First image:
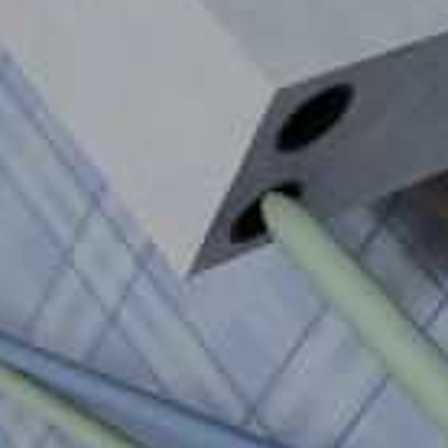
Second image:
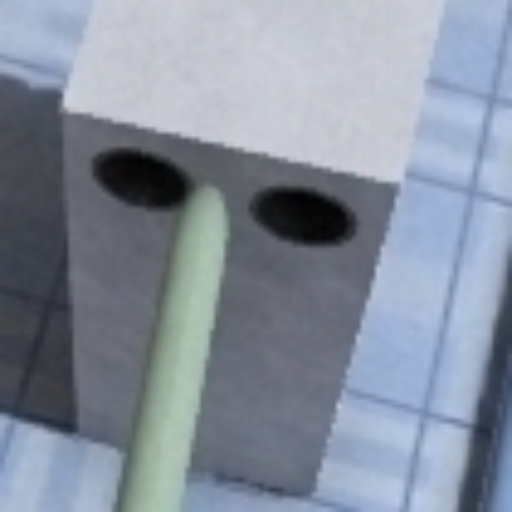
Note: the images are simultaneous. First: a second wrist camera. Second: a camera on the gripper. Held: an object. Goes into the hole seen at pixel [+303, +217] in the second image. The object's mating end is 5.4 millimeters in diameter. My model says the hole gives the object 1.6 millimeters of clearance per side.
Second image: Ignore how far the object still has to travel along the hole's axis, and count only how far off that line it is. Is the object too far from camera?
No
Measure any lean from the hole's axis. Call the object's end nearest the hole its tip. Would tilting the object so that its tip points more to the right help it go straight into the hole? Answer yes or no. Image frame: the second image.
yes
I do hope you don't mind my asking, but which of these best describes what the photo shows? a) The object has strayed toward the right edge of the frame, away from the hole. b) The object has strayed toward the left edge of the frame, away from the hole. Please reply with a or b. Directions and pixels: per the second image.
b
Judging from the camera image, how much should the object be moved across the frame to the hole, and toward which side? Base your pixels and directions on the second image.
9 mm toward the right
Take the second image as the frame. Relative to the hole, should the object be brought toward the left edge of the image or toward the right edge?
It should be brought toward the right edge.
